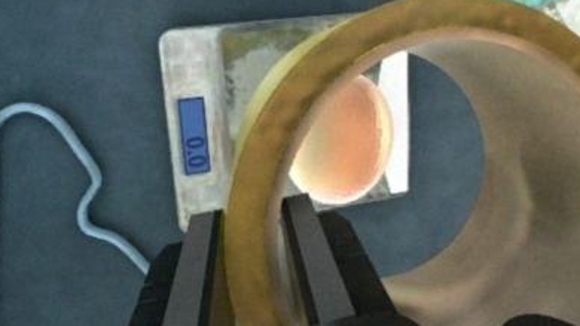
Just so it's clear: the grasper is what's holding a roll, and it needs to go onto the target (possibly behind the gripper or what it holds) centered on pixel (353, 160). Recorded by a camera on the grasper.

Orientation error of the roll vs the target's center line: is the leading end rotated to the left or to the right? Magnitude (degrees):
2° right

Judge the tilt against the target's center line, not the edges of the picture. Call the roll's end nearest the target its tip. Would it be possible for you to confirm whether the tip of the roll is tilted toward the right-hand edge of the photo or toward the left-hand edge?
It is tilted toward the right-hand edge.

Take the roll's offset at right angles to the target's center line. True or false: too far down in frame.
False

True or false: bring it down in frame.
True

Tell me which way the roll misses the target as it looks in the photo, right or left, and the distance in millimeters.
Right, 5 millimeters

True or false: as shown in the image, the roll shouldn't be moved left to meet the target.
False

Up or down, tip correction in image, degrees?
Up 9°

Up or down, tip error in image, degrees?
Down 9°
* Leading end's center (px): (380, 163)
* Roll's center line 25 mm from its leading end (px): (411, 185)
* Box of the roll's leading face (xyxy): [233, 18, 509, 307]
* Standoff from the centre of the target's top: 15 mm
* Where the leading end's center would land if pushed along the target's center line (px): (366, 147)
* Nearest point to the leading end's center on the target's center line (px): (365, 177)
